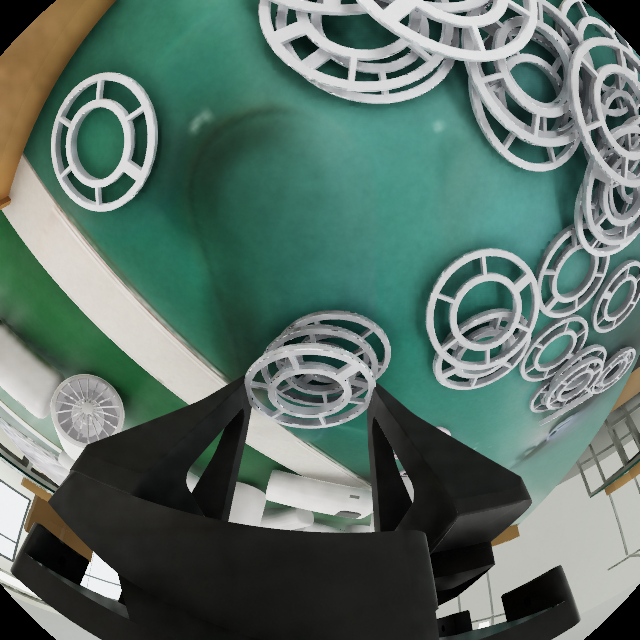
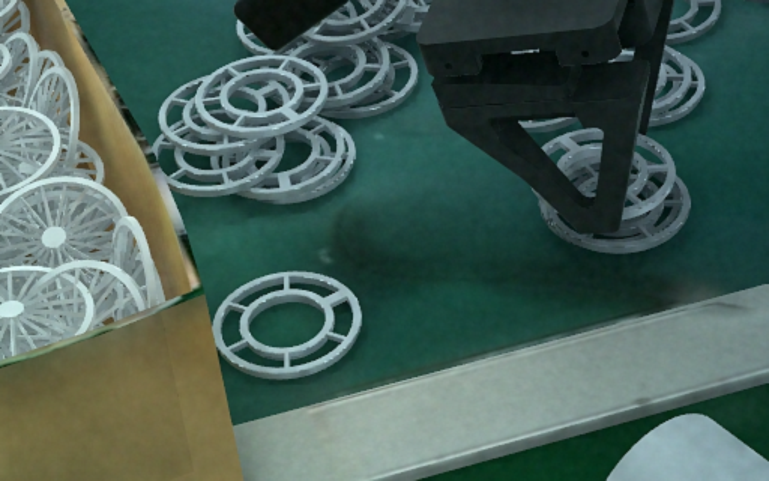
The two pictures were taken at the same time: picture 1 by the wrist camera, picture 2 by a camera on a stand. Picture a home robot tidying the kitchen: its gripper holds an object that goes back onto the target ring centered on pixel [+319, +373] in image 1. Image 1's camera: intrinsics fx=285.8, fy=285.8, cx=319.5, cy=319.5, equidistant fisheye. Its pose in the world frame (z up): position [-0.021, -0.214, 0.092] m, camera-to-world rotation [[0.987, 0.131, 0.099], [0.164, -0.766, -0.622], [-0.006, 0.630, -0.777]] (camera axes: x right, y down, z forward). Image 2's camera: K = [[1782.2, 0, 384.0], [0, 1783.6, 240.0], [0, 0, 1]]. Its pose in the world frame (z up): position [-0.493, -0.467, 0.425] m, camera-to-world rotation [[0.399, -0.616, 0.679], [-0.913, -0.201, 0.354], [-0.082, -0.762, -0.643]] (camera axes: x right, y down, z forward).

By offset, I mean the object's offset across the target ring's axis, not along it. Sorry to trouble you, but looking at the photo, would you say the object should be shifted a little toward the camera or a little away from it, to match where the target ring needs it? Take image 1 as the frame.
away
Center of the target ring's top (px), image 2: [617, 200]
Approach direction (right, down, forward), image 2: [0.08, 0.76, 0.64]
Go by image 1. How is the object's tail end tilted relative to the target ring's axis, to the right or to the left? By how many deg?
1 degree right
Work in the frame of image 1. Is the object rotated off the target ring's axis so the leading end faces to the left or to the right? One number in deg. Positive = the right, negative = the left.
-1
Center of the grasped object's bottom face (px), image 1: [309, 387]
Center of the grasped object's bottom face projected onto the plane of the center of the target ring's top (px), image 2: [601, 205]
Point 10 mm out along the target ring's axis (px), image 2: [617, 178]
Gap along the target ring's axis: 12.1 mm
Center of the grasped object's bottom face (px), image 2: [601, 179]
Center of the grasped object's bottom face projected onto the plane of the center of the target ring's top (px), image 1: [310, 365]
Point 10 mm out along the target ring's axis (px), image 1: [319, 391]
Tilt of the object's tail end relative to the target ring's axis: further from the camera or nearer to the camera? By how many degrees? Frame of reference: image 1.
0 degrees
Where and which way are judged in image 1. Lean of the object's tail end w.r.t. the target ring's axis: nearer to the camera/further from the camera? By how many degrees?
0 degrees
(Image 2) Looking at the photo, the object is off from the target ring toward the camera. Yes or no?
Yes
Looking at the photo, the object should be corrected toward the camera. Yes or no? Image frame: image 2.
No
